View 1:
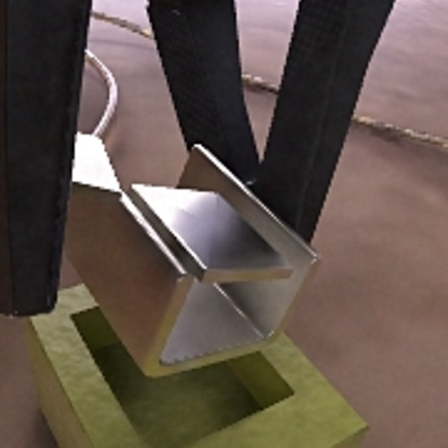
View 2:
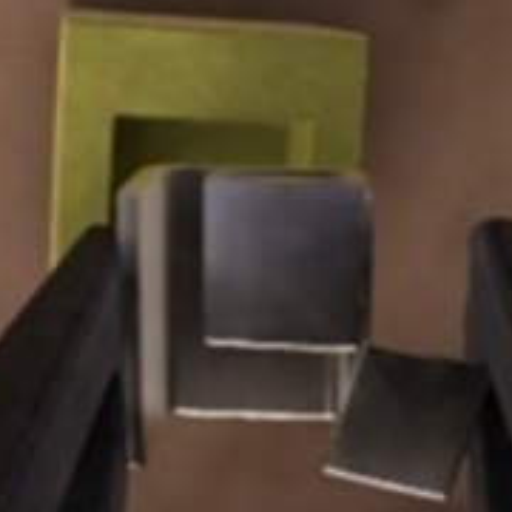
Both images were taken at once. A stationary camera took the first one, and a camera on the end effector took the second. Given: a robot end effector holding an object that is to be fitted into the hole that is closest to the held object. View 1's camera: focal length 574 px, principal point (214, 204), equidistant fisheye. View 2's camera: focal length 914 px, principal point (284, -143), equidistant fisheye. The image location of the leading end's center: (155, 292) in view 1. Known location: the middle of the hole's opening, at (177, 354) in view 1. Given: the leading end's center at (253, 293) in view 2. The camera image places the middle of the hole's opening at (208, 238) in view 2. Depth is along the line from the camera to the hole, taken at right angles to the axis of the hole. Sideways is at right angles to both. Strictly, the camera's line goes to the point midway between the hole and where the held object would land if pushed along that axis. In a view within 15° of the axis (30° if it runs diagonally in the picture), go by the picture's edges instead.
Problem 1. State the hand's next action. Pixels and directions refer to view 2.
Tilt the object's back end 12° right and 10° farther from the camera, pivoting on its leading end. Roll it 3° clockwise, as seen from its back end. Move the object 0.001 m left and 0.004 m closer to the camera. Then slide it straight in.
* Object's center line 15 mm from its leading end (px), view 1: (187, 213)
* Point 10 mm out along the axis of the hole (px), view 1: (181, 315)
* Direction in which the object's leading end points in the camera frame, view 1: [-0.35, 0.83, 0.43]
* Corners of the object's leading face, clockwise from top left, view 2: (153, 163), (356, 167), (350, 410), (156, 404)
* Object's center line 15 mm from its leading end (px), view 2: (245, 333)
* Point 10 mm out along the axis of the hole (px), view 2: (222, 260)
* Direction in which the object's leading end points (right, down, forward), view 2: [0.02, 0.17, 0.98]
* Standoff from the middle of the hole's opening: 0.014 m
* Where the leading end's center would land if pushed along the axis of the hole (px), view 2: (231, 259)
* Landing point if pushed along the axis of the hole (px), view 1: (152, 348)

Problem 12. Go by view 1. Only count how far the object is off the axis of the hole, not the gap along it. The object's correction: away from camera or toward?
Toward the camera.
